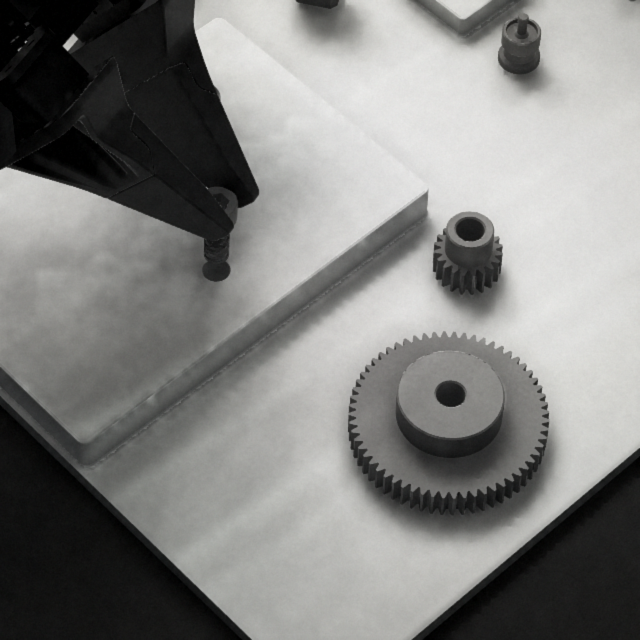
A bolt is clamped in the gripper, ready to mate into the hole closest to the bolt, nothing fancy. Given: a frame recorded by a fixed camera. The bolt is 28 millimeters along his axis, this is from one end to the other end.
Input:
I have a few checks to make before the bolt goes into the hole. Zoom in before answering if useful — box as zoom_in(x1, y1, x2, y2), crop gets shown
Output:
zoom_in(160, 210, 260, 310)
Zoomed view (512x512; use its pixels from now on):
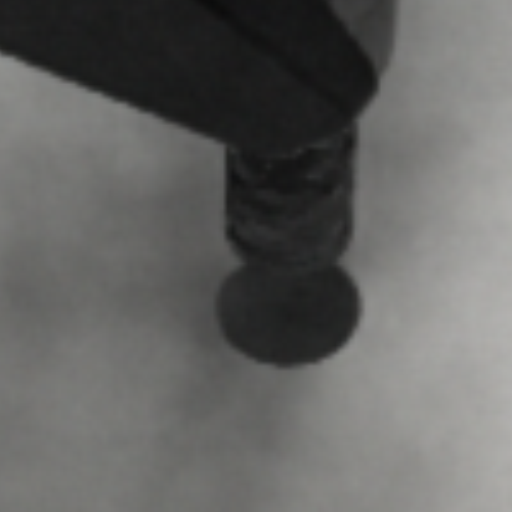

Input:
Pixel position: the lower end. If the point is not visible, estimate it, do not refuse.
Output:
(289, 228)

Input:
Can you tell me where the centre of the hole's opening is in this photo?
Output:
(288, 307)

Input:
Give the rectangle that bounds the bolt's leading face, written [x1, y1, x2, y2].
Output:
[224, 176, 354, 281]

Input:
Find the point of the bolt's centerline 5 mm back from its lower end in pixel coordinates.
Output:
(290, 182)

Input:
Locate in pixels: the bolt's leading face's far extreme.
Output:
(287, 175)

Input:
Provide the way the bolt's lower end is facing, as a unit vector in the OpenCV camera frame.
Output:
[-0.04, 0.56, 0.83]

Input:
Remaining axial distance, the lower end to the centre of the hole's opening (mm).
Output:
3 mm

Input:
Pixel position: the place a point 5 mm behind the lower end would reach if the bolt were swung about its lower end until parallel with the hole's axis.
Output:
(287, 180)

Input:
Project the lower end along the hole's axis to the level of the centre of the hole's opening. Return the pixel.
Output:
(290, 260)

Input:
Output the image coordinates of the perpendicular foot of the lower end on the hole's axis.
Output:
(287, 275)

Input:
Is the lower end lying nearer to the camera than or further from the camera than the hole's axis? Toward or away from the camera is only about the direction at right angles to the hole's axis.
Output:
Further

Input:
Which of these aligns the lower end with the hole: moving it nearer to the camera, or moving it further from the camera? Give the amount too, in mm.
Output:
4 mm nearer
